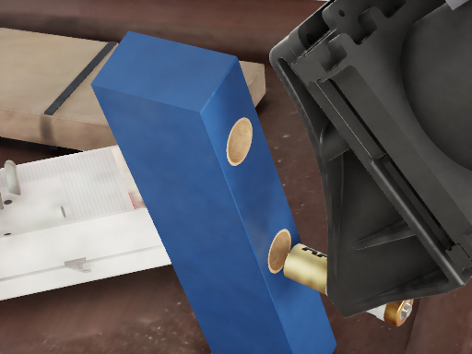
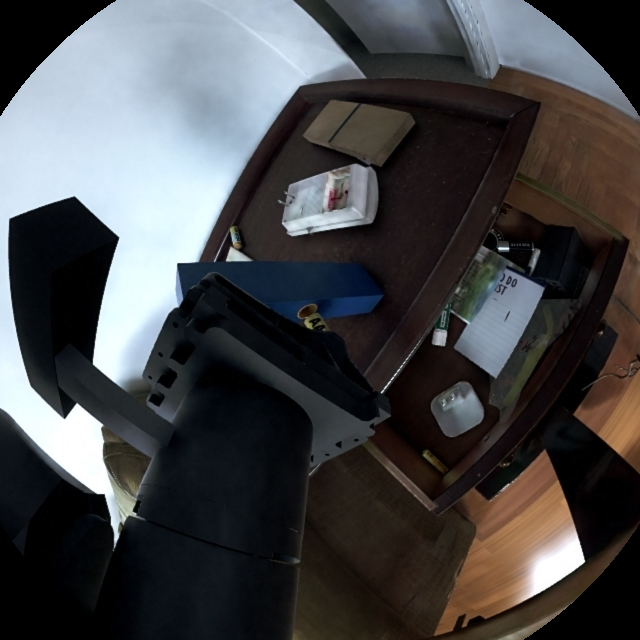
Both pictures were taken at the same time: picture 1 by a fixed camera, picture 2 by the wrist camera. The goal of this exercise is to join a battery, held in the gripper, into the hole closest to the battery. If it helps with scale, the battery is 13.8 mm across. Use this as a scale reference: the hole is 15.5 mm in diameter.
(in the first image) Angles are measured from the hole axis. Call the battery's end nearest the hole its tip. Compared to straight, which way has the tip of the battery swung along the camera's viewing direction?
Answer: Toward the camera
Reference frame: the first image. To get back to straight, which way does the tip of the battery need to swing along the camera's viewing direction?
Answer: Away from the camera
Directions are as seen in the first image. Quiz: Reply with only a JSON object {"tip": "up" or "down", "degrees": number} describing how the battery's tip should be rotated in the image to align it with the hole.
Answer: {"tip": "down", "degrees": 7}
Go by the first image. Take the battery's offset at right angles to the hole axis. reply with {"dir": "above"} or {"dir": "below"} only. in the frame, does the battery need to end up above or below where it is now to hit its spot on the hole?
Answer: {"dir": "above"}
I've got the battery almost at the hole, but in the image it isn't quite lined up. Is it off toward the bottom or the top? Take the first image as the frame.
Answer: bottom
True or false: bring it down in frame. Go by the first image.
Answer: False
